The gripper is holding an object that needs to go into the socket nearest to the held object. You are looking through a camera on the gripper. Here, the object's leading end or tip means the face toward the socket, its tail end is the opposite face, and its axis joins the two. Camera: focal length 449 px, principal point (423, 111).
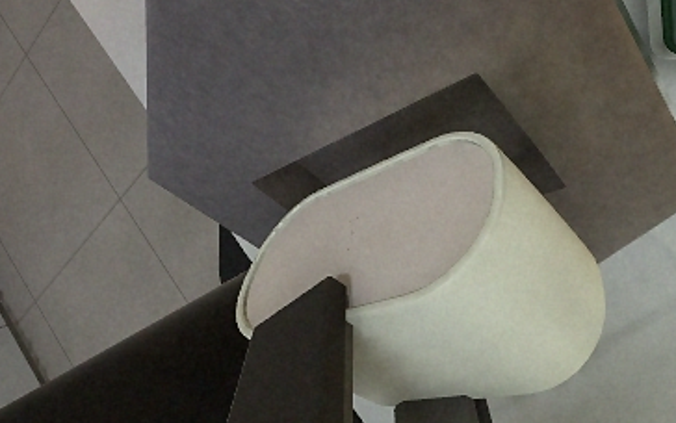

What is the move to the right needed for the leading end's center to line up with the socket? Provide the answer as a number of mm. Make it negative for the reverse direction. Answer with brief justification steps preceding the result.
Leading end at (422, 210), socket at (399, 185)
Gap along the axis ≈ 4.1 mm
Pushed straight in, it lands at (424, 198)
Its miss has a component of 27.0 px to the right
Scale that way ≈ 3.66 px/mm
Offset = 27.0 / 3.66 = 7.4 mm
So: -7.4
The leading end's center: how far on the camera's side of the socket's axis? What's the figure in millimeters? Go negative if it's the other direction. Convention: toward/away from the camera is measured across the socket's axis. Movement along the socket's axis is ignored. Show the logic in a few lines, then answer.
Leading end at (422, 210), socket at (399, 185)
Gap along the axis ≈ 4.1 mm
Pushed straight in, it lands at (424, 198)
Its miss has a component of 8.3 px further from the camera
Scale that way ≈ 2.24 px/mm
Offset = 8.3 / 2.24 = 3.7 mm
So: -3.7
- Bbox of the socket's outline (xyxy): [249, 71, 568, 255]
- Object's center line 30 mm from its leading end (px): (403, 323)
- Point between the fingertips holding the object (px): (376, 359)
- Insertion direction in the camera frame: [0.12, -0.67, 0.73]
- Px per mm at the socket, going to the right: 3.7
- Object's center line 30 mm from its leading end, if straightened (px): (405, 323)
